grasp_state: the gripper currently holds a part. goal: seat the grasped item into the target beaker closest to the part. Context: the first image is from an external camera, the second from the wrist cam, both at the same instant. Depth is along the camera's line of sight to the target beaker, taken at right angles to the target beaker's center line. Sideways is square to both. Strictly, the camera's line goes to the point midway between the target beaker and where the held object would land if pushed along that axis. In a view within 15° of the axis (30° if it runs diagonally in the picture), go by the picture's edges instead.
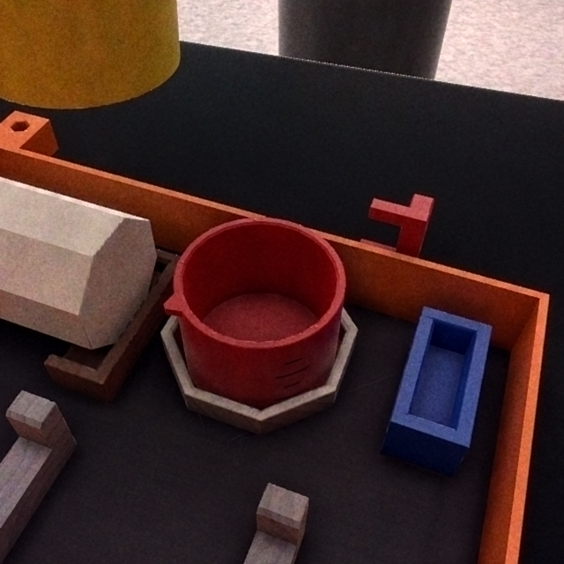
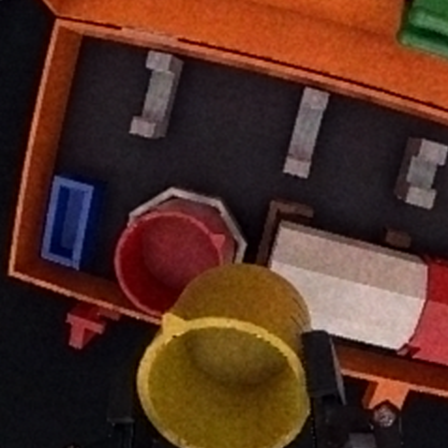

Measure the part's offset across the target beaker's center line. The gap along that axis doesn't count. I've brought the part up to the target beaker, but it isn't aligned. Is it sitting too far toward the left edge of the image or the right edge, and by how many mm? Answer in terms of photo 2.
The right edge, 38.3 mm
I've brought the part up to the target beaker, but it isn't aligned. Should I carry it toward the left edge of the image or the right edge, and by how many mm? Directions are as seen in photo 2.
The left edge, 38.3 mm
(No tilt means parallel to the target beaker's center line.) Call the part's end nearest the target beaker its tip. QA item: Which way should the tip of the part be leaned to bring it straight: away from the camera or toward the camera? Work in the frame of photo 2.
The tip should be leaned 4° away from the camera.
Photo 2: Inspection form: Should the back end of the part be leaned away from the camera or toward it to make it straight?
The back end should be leaned 4° toward the camera.
